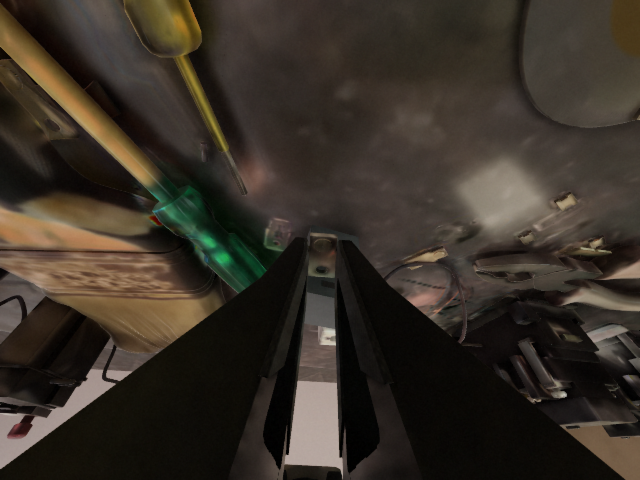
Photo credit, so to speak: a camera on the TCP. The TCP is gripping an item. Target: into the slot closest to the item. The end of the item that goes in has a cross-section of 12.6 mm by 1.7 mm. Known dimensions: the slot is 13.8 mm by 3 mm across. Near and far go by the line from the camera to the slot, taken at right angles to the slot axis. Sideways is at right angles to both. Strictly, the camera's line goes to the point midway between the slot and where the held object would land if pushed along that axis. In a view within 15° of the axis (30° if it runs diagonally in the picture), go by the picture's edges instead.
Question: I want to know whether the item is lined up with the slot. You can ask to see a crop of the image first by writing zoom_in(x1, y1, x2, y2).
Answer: zoom_in(260, 210, 370, 320)
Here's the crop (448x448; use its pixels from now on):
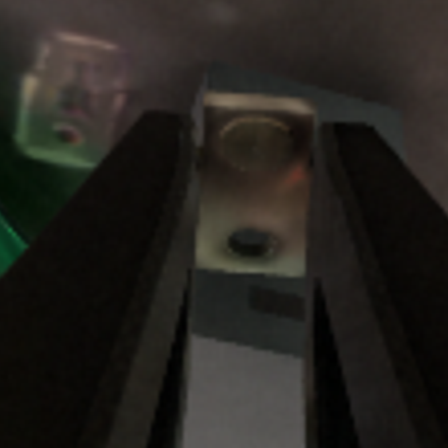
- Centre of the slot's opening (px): [313, 311]
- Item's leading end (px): [248, 266]
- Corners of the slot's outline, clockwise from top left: [257, 287], [368, 312], [369, 334], [256, 309]
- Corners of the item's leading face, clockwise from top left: [192, 256], [305, 264], [305, 277], [190, 269]
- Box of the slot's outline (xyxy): [256, 287, 369, 334]

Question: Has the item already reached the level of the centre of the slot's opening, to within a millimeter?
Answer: No
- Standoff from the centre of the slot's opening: 5.9 mm
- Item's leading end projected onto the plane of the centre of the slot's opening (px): [232, 295]

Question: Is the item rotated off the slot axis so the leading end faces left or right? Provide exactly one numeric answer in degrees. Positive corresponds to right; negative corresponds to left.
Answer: 13

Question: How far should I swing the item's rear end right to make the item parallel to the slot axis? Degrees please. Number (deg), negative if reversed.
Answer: 13

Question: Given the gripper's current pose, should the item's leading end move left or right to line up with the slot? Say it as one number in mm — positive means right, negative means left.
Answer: 8.8

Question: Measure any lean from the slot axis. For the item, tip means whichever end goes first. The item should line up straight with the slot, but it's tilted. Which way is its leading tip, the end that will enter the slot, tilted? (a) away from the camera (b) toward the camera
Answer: a
